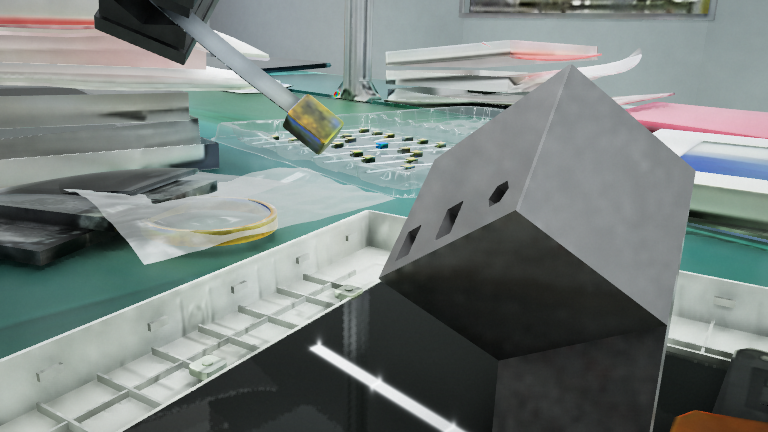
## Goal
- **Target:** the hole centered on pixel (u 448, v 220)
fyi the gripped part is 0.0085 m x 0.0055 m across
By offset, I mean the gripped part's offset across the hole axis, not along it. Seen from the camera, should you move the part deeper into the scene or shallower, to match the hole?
Shallower
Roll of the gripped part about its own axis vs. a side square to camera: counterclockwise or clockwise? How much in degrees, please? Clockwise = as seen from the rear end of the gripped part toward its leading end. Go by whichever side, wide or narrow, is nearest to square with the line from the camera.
34 deg counterclockwise
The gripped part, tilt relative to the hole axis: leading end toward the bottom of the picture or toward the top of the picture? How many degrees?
3 deg down
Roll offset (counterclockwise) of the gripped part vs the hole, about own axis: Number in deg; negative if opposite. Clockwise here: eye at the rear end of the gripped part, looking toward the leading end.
-1
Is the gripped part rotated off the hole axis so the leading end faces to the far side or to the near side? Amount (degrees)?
13 deg to the near side
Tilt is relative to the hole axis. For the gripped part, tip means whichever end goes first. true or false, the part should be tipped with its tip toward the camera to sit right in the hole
false
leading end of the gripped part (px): (332, 139)
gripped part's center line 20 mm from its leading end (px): (266, 86)
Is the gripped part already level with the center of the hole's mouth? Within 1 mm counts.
no
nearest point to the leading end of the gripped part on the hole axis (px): (337, 139)
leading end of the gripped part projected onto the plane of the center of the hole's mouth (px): (437, 216)
